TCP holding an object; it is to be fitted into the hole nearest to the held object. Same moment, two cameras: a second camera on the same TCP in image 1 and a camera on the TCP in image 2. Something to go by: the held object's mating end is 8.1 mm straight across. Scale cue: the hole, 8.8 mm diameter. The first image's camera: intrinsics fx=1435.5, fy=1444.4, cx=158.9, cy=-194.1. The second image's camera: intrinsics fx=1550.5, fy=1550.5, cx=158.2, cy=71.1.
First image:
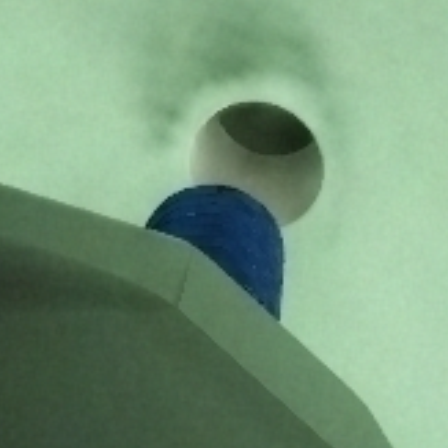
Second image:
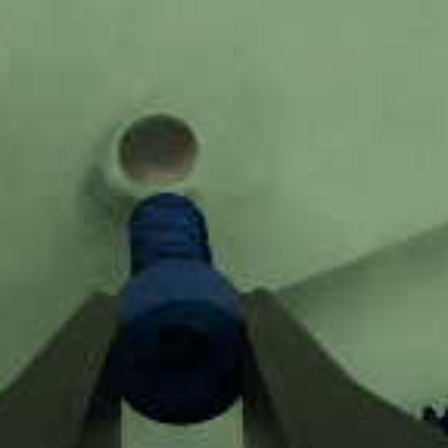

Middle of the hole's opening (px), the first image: (255, 167)
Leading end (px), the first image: (212, 250)
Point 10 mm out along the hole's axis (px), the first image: (240, 229)
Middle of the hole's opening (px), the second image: (158, 152)
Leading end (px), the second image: (167, 228)
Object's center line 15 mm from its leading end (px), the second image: (174, 294)
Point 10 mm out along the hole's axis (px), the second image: (164, 190)
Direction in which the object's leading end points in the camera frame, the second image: [-0.04, -0.32, 0.95]
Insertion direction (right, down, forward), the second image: [-0.06, -0.35, 0.93]
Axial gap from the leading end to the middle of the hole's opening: 16 mm
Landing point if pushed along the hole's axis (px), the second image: (157, 165)
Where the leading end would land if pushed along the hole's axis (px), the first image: (240, 148)
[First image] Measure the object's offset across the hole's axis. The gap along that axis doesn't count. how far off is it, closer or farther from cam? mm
closer, 1 mm
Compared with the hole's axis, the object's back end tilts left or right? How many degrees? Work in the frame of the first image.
2° right
